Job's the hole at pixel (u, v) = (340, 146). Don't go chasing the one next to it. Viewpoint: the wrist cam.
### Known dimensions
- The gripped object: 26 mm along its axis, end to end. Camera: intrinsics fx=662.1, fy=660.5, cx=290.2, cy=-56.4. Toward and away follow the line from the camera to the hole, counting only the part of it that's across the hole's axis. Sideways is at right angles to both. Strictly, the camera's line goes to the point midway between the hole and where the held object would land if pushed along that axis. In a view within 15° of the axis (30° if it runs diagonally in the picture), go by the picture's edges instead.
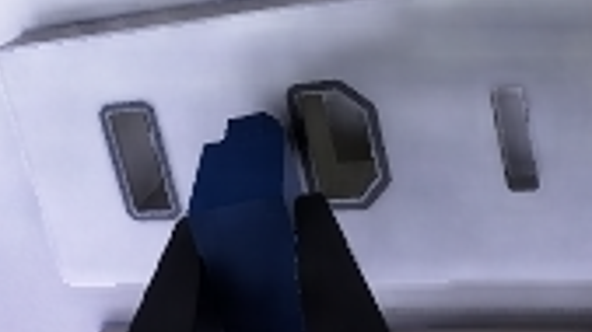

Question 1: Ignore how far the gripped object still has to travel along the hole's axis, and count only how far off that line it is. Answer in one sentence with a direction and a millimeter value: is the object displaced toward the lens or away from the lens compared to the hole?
It is displaced 7 mm away from the lens.

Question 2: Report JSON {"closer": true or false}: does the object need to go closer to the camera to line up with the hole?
{"closer": true}

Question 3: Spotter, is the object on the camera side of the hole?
No

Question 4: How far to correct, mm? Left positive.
-10 mm

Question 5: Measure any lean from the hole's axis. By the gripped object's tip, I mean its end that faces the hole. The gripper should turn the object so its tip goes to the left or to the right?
So the tip goes to the right.
